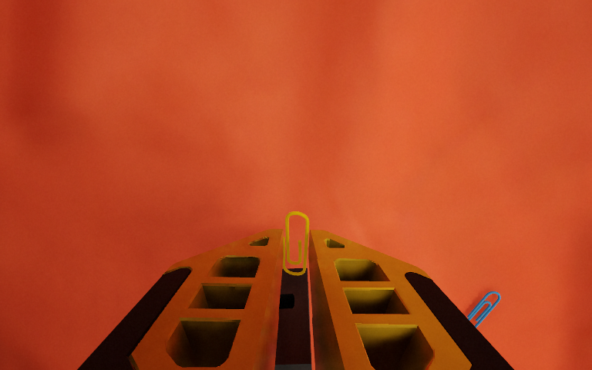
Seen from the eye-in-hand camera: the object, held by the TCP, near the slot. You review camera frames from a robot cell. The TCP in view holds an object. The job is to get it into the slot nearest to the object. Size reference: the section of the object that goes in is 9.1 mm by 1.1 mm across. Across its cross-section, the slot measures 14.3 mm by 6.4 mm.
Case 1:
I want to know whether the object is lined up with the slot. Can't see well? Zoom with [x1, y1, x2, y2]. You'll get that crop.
[220, 210, 360, 350]
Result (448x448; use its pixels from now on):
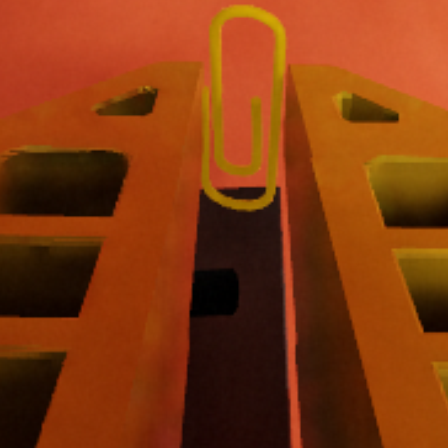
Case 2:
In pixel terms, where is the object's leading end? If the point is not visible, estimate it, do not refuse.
(237, 207)
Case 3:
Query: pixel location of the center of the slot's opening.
(185, 293)
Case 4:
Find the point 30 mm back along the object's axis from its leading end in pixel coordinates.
(238, 40)
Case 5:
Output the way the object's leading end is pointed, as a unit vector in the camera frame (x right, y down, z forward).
[-0.01, 0.76, 0.65]
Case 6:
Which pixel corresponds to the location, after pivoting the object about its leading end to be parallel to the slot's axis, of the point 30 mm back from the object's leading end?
(220, 37)
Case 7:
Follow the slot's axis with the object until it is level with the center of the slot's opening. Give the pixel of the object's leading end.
(244, 274)
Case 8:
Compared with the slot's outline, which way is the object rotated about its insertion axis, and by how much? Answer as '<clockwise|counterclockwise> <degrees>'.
clockwise 10
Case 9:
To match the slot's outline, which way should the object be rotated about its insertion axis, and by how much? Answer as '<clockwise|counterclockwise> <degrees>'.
counterclockwise 10
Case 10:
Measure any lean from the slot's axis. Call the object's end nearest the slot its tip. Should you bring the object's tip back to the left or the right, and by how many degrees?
The right, 3°
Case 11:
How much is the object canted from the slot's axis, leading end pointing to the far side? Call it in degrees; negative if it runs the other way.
+1
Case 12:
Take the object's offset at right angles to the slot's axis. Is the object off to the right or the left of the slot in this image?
The right
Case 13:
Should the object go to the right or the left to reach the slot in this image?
The left
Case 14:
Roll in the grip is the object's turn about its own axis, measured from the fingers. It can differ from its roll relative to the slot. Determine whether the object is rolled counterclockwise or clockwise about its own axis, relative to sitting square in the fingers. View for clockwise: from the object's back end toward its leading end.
clockwise
